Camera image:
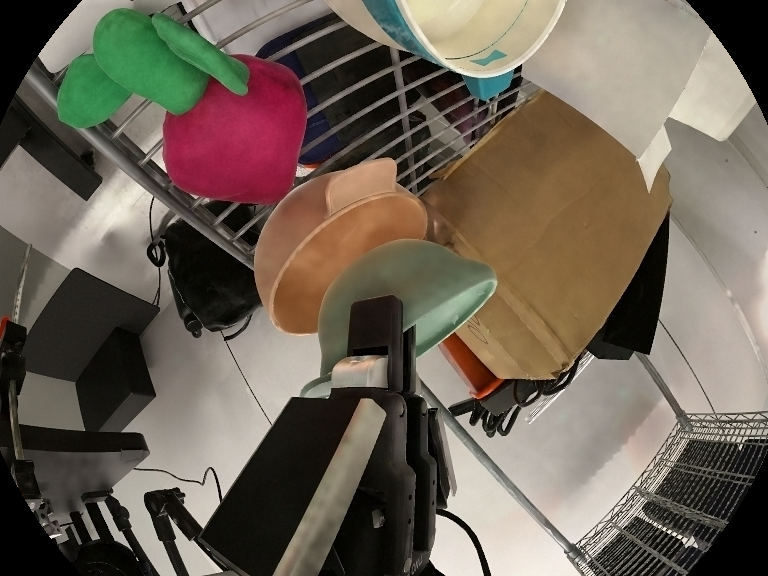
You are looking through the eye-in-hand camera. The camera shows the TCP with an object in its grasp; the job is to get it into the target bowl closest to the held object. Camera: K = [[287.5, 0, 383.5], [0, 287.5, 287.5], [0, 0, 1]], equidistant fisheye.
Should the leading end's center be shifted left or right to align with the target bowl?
Left
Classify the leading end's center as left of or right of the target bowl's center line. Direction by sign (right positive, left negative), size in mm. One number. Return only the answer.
5
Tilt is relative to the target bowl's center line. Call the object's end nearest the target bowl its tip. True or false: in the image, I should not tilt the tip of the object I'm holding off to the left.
False
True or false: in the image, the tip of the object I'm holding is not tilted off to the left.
True
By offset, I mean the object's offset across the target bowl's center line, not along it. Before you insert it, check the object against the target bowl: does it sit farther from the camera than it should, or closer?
Farther
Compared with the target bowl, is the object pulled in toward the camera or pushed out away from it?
Pushed out
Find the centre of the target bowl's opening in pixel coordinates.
(356, 273)
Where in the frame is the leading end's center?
(374, 280)
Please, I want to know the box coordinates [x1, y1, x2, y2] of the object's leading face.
[320, 237, 422, 317]
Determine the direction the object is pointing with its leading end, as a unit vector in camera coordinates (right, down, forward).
[-0.54, -0.76, 0.36]
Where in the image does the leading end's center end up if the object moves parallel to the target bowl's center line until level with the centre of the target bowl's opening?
(368, 273)
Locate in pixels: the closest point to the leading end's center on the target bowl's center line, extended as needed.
(363, 280)
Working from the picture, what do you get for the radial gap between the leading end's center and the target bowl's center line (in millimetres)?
13 mm
